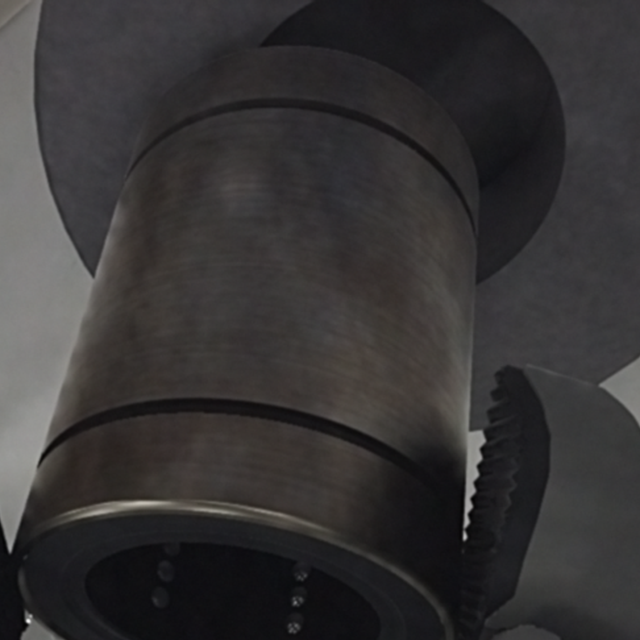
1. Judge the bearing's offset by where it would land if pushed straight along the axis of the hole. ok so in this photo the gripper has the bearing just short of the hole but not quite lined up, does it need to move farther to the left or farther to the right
farther to the right
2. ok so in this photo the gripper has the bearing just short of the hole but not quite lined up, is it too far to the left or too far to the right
too far to the left
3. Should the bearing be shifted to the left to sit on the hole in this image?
No
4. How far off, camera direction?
1.9 mm too far from the camera.
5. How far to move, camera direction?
1.9 mm toward the camera.
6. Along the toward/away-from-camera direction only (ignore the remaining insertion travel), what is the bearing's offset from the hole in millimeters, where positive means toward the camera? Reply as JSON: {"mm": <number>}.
{"mm": -1.9}
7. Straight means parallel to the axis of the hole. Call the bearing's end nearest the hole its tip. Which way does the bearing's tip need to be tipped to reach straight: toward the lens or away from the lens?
Away from the lens, by 15°.
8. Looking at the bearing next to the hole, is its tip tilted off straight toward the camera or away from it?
Its tip is tilted off toward the camera.
